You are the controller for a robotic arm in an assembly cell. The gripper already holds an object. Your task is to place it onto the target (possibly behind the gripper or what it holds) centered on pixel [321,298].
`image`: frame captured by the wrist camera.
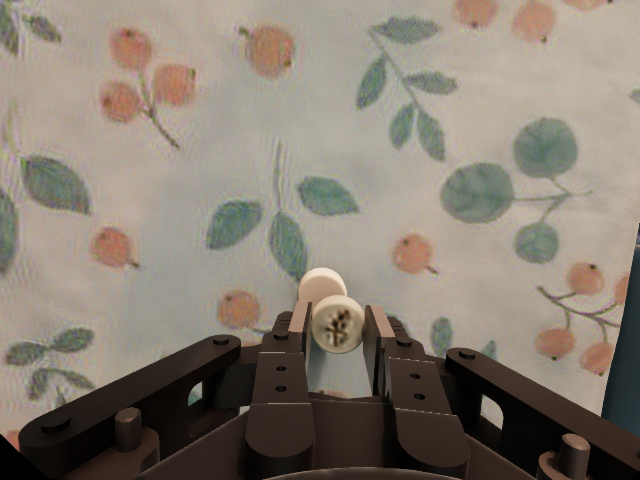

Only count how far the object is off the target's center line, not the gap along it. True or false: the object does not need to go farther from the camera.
True
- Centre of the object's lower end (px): (337,320)
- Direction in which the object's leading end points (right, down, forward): [0.04, -0.17, 0.98]
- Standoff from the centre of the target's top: 14.3 mm
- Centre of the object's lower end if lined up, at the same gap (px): (320,307)
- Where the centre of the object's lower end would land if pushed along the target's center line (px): (338,310)
